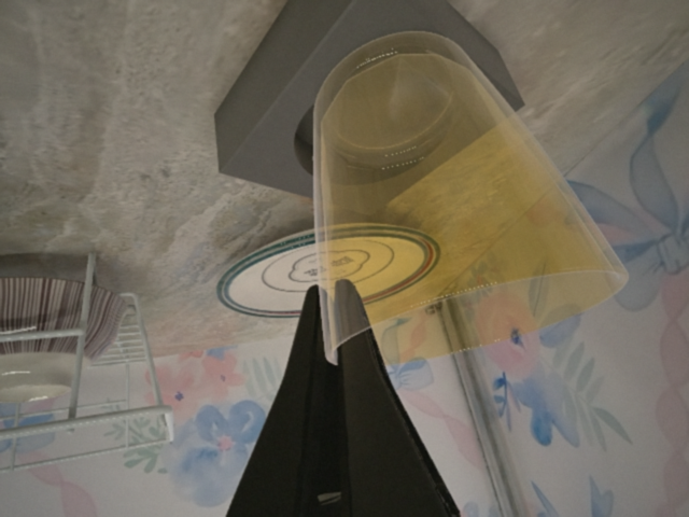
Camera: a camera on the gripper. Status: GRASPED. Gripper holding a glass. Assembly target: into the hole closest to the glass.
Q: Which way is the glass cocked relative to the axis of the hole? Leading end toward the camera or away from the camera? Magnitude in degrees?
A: Away, 1°

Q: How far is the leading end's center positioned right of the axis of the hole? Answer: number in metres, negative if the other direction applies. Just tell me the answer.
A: 0.0108

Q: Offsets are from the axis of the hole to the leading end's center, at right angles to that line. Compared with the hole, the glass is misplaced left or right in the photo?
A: Right

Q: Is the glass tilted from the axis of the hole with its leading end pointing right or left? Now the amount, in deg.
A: Left, 1°

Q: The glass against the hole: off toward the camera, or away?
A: toward the camera

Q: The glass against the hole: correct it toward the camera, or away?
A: away
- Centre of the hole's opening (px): [373, 138]
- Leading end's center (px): [391, 103]
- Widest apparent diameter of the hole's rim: 165 px
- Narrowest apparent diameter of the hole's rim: 106 px
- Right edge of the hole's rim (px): [452, 109]
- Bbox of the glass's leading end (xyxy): [314, 28, 469, 156]
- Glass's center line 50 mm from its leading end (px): [427, 212]
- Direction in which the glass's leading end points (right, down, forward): [-0.20, -0.89, 0.41]
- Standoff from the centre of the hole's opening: 0.0013 m
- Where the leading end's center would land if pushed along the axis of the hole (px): [390, 101]
